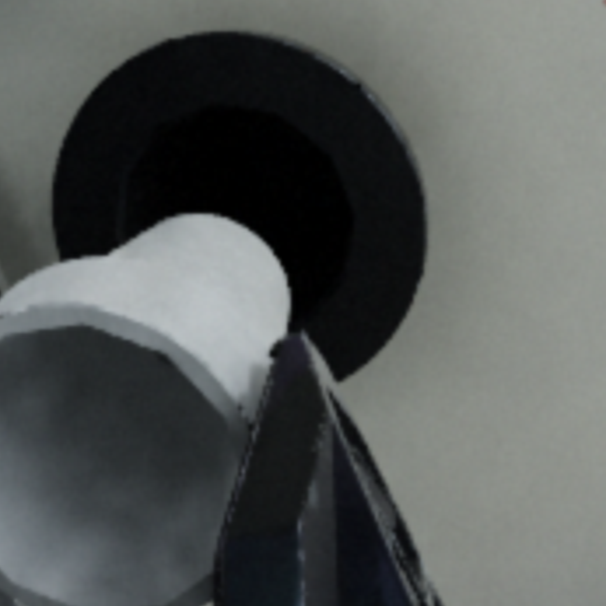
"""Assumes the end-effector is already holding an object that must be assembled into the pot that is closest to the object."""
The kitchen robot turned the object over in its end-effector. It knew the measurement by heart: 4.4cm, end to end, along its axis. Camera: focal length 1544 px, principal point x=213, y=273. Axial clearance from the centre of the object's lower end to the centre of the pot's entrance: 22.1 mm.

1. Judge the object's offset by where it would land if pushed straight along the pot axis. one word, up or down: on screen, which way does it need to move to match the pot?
up

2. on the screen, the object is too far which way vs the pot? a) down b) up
a

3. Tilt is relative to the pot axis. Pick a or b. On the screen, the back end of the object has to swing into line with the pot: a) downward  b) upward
b

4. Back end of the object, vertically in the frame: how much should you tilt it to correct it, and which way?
3°, up

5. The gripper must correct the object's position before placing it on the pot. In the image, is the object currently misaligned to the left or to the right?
To the right

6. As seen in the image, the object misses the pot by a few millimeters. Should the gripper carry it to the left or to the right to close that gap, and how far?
To the left, 2.6 mm

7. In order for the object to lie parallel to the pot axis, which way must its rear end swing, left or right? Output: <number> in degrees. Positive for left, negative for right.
2

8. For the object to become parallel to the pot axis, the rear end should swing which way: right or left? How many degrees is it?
left, 2 degrees

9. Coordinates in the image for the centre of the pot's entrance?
x=232, y=225

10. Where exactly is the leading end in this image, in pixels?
x=205, y=295

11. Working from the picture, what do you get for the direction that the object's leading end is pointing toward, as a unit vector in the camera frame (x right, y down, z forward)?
[0.24, -0.35, 0.91]

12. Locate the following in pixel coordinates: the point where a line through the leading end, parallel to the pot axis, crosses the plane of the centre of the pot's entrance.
x=252, y=241

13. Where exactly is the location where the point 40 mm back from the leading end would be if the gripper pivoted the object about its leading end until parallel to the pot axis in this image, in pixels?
x=85, y=433
